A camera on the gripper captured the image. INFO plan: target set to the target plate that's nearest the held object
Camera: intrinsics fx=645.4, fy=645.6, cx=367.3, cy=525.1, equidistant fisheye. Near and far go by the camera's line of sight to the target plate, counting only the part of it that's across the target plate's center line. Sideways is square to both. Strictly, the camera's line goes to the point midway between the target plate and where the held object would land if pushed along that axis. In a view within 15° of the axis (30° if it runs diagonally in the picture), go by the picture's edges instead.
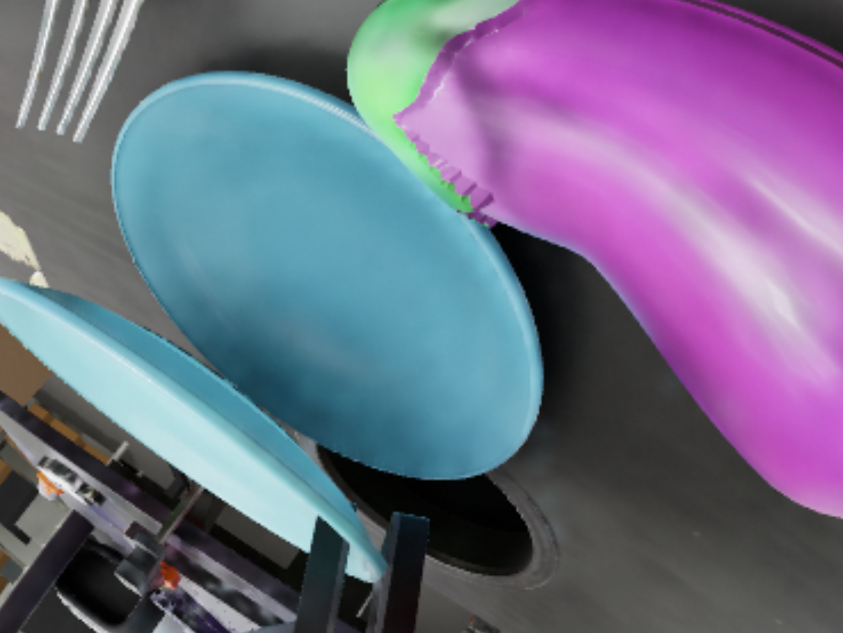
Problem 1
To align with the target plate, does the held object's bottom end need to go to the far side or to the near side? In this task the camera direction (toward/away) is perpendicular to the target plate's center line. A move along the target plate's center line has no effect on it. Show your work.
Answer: Leading end at [206, 398], target plate at [294, 307]
Gap along the axis ≈ 20.1 mm
Pushed straight in, it lands at [265, 332]
Its miss has a component of 37.2 px to the far side
Scale that way ≈ 2.39 px/mm
Offset = 37.2 / 2.39 = 15.6 mm
So: Near side
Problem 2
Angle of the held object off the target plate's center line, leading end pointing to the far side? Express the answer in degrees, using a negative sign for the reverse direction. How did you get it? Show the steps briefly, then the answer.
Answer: Leading end at [206, 398]
10 mm back along its center line: [177, 438]
If it were straight, that would be at [175, 435]
The difference has a component of 2.2 px to the far side
At about 1.35 px/mm, that's 2.2 / 1.35 = 1.6 mm
Its rear end leans asin(1.6 / 10) = 9° that way, so its leading end points to the near side
So: -9
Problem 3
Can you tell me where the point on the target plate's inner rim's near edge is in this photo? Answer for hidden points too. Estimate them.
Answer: [420, 181]
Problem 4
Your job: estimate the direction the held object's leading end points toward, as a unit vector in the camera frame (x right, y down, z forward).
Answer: [0.54, -0.82, 0.16]
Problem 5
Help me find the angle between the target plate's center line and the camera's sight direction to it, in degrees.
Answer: 59°
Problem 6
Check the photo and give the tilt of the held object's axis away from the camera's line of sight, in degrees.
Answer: 80°
